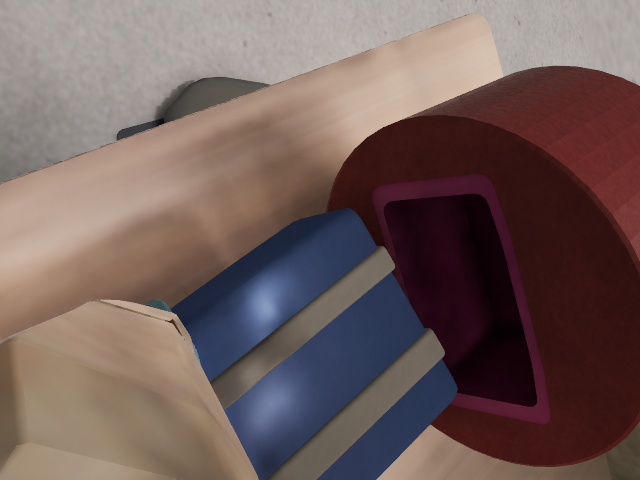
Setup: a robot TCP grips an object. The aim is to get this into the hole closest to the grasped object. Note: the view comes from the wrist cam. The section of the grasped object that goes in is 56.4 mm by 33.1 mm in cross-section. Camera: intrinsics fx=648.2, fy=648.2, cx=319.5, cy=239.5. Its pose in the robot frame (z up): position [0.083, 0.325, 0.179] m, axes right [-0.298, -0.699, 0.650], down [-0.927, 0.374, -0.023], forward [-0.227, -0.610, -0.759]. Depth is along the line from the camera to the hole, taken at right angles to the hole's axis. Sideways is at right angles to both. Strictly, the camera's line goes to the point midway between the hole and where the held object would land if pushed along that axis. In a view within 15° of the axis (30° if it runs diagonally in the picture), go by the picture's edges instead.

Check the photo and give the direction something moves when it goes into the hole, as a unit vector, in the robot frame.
[0.00, -1.00, 0.00]
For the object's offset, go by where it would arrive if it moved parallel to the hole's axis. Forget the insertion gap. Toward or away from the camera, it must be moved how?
Toward the camera
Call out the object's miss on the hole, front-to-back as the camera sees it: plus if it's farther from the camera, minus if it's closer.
+8.5 mm
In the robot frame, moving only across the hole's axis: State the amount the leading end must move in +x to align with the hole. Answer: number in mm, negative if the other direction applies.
-6.8
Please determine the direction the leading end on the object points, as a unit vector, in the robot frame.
[0.18, -0.97, 0.14]
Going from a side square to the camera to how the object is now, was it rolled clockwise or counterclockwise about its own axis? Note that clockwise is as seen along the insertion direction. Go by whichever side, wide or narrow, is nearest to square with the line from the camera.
clockwise
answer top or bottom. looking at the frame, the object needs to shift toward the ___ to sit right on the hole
bottom
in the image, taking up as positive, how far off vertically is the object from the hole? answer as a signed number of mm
+12.3 mm
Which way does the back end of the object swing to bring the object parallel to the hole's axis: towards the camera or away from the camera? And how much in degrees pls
towards, 12.1°
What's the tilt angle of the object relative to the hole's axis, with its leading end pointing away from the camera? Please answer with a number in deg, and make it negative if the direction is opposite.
-12.1
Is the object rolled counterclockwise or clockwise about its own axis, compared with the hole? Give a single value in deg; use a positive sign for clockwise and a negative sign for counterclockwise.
-8.6
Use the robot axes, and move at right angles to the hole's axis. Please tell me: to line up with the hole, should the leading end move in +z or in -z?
+z
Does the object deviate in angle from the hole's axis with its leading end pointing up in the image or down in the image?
up
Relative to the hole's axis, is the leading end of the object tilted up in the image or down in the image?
up
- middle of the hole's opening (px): (458, 301)
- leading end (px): (379, 300)
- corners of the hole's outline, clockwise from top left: (380, 201), (489, 192), (543, 409), (434, 388)
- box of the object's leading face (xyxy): [297, 201, 469, 391]
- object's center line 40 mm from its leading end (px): (263, 397)
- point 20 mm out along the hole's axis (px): (412, 337)
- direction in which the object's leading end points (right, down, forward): [0.72, -0.53, 0.45]
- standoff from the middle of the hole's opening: 14.7 mm
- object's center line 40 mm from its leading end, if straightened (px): (264, 376)
